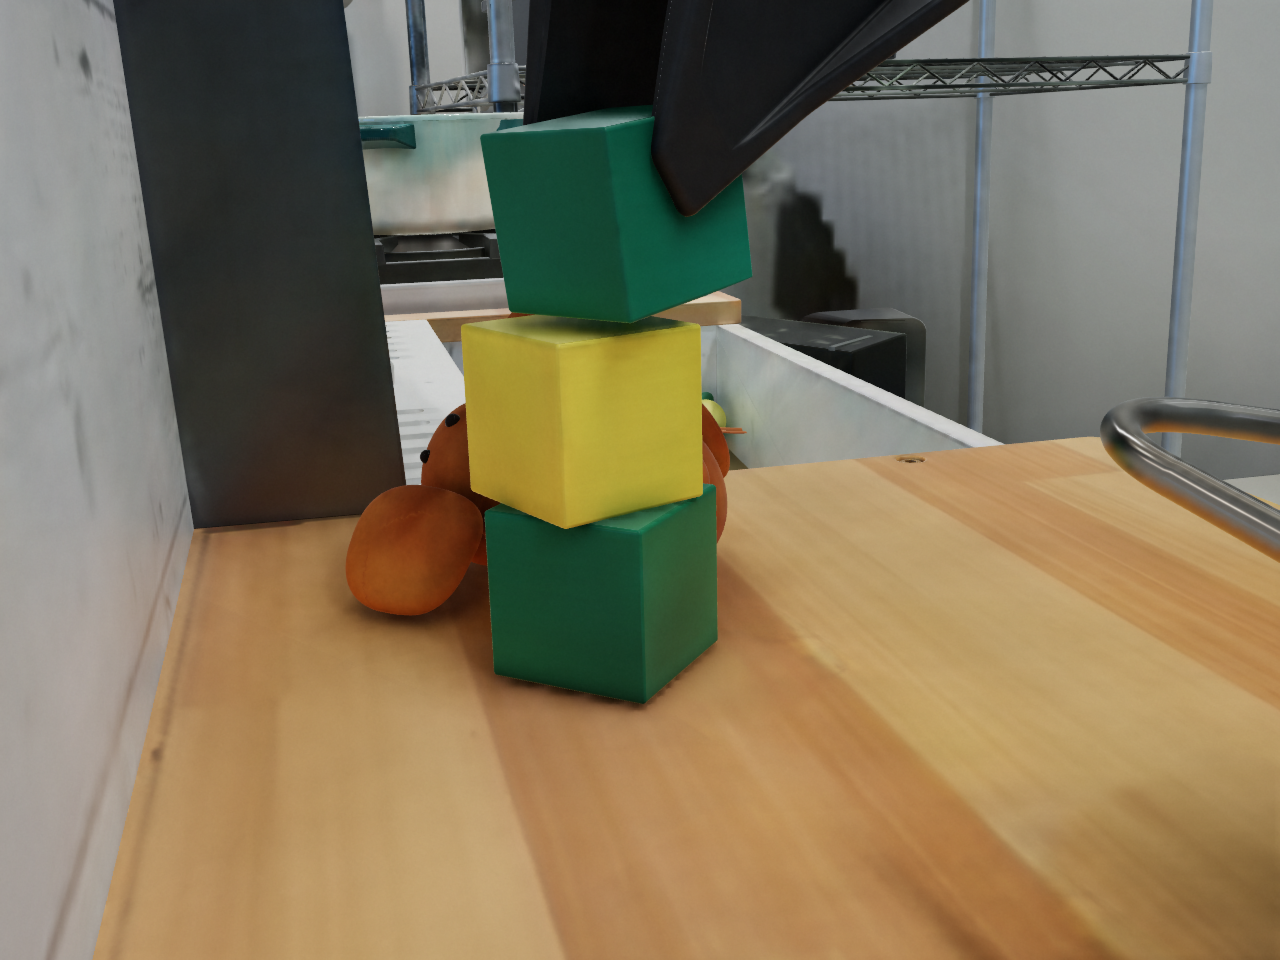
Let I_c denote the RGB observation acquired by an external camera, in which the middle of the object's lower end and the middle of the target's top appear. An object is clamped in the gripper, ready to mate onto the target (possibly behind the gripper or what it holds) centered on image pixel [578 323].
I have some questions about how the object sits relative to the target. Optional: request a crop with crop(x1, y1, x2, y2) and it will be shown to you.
crop(230, 0, 800, 570)
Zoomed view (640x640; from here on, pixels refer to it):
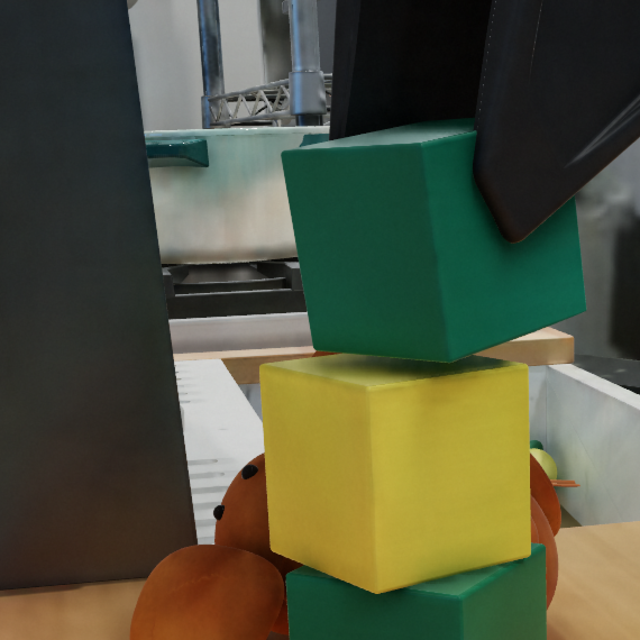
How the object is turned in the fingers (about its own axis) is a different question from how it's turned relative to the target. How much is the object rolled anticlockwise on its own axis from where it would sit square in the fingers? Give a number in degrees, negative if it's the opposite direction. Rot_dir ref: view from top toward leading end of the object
2.6
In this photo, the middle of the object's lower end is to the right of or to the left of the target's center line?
Right
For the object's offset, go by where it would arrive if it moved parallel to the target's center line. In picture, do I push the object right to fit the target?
No
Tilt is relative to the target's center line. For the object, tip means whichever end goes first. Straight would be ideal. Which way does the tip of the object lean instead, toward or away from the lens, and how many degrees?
Away from the lens, 4.1°
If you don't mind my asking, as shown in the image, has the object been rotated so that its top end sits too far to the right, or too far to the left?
Its top end sits 6.2° too far to the left.
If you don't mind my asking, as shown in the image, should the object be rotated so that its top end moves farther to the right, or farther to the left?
Its top end should move 6.2° farther to the right.
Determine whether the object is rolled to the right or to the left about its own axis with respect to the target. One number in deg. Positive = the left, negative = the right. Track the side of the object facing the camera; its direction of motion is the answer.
-8.6
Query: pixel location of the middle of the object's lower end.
[450, 332]
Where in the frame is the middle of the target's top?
[391, 363]
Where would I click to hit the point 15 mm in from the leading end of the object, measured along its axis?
[436, 230]
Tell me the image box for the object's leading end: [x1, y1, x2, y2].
[311, 306, 589, 364]
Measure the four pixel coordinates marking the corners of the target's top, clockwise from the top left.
[255, 363], [412, 343], [531, 363], [366, 387]
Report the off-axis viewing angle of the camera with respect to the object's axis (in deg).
78.4
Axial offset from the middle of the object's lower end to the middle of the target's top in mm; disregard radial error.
3.9 mm
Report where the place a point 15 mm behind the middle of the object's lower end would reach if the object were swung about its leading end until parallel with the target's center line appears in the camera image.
[447, 228]
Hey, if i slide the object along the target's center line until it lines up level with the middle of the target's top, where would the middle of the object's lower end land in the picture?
[451, 359]
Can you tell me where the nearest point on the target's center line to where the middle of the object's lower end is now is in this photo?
[390, 336]
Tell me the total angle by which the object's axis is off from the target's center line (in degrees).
7.4
